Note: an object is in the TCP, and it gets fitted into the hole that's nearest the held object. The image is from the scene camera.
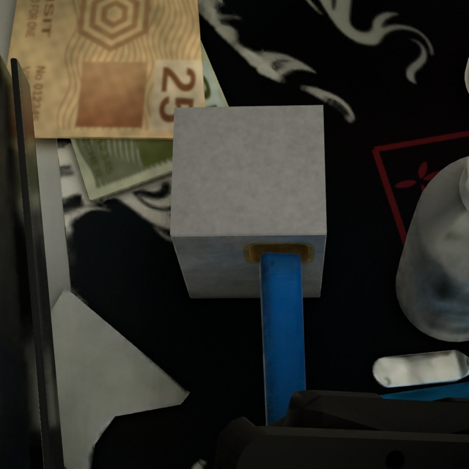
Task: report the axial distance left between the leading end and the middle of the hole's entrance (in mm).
1.1
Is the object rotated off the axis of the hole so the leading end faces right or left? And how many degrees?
1.4° left
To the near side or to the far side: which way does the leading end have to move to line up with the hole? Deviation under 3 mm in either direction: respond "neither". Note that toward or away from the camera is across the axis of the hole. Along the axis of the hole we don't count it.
neither
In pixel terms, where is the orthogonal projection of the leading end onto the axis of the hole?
(279, 256)
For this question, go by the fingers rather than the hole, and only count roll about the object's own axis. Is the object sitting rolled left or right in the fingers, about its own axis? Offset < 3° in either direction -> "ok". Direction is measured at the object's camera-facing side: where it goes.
Left
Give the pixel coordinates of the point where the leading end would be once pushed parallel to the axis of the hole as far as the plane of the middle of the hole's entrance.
(279, 253)
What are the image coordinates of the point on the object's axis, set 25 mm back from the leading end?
(282, 329)
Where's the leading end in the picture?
(279, 256)
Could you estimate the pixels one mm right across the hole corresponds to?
3.1
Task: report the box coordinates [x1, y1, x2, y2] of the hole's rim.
[248, 244, 309, 262]
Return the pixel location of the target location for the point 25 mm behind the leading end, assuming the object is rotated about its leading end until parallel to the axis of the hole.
(280, 332)
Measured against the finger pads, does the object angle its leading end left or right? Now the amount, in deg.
2.1° right
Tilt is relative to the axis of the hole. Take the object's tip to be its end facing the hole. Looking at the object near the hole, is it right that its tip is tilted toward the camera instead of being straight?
No
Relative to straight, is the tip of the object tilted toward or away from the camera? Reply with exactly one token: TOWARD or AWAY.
AWAY
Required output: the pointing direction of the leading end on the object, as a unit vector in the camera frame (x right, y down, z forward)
[-0.01, -0.89, 0.45]
